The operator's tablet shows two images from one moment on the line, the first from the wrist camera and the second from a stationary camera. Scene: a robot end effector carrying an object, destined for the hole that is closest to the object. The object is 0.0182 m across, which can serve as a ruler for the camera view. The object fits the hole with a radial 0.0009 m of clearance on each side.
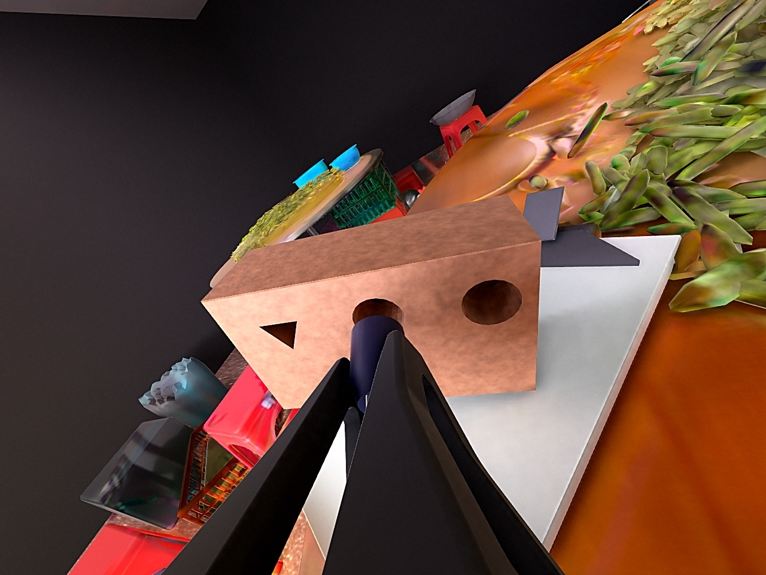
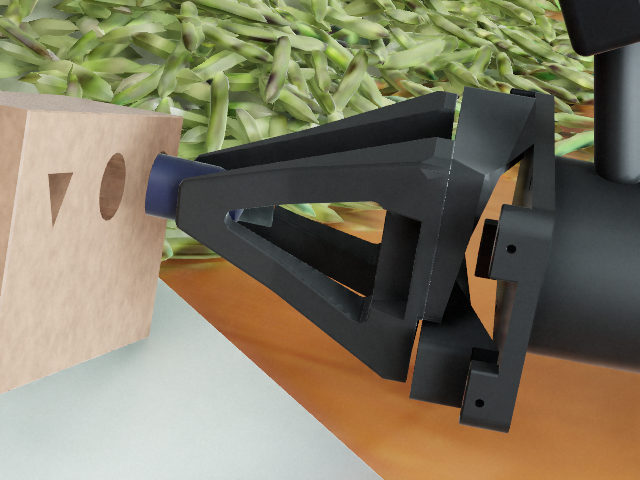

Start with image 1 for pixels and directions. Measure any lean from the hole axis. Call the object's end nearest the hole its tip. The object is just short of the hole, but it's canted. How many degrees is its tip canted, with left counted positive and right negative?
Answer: +8.4°

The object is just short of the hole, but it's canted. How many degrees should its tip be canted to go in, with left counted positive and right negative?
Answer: -8.4°

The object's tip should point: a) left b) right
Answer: b

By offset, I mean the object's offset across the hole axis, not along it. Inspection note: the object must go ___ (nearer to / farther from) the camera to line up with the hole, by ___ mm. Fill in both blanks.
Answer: Farther from, 3.2 mm

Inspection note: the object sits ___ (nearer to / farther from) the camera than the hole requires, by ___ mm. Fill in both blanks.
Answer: Nearer to, 3.2 mm

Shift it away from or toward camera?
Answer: Away
